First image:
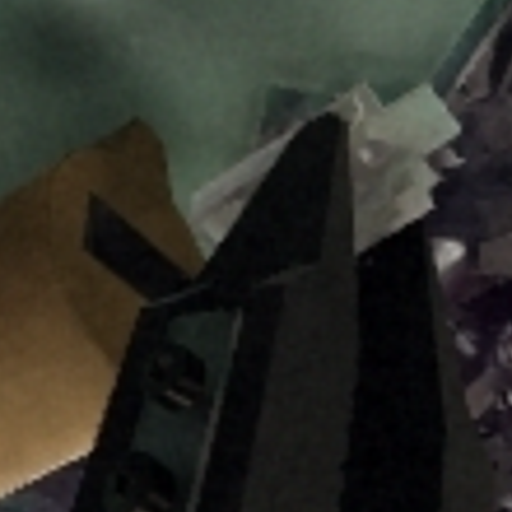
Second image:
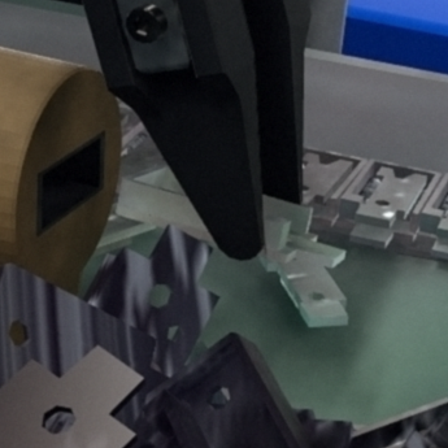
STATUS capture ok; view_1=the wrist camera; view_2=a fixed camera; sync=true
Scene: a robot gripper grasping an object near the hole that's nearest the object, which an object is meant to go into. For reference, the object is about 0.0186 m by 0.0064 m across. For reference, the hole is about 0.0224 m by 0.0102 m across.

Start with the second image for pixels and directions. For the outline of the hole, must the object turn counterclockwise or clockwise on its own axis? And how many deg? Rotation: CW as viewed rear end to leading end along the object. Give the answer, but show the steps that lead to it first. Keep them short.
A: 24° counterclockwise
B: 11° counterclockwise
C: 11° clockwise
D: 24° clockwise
Across its leading end, its midline runs from (134, 205) to (141, 170)
Matched to the hole, that would run from (136, 204) to (140, 171)
So it's rolled about 11° clockwise
So: B
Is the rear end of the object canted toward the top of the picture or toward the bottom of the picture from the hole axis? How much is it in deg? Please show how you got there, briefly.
Leading end at (138, 187)
30 mm back along its center line: (299, 234)
If it were straight, that would be at (300, 224)
The difference has a component of 9.7 px toward the bottom of the picture
At about 5.66 px/mm, that's 9.7 / 5.66 = 1.7 mm
Its rear end leans asin(1.7 / 30) = 3° that way, so its leading end points toward the top of the picture
So: down, 3°
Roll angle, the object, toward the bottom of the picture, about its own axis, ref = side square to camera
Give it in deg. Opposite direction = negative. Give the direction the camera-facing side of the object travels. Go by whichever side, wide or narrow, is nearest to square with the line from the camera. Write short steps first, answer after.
Across its leading end, its midline runs from (134, 205) to (141, 170)
Square to the camera, that would run from (133, 205) to (143, 170)
So it's rolled about 15° toward the bottom of the picture
So: 15
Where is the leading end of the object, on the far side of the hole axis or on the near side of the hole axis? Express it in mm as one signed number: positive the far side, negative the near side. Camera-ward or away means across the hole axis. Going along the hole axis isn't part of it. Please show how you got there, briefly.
The second image: leading end at (138, 187), hole at (72, 181)
The first image: leading end at (226, 252), hole at (143, 265)
Let g be the gap along the axis, d the offset away from the second image's camera, and s the offset downward in the second image
s ≈ -1.6 mm
In the second image it looks 11.0 mm out along the axis: 0.92 g + 0.4 d = 11.0
In the first image it looks 4.2 mm across the axis (down is positive): -0.97 d - 0.25 s = 4.2
Solving: g = 13.7 mm, d = -3.9 mm
So: -3.9
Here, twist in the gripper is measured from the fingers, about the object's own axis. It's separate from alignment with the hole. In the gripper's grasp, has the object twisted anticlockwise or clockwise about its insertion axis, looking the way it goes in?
Clockwise
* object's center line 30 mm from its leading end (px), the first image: (399, 145)
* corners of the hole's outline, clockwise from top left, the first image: (98, 200), (188, 278), (188, 330), (90, 250)
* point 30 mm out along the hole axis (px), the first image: (304, 174)
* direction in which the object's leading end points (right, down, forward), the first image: [-0.79, 0.56, 0.27]
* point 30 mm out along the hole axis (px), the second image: (231, 218)
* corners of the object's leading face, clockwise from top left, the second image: (120, 178), (161, 163), (154, 197), (113, 213)
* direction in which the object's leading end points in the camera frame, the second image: [-0.96, -0.28, 0.02]
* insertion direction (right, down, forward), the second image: [-0.97, -0.22, 0.05]
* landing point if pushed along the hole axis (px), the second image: (64, 171)
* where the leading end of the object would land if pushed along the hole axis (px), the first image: (154, 291)
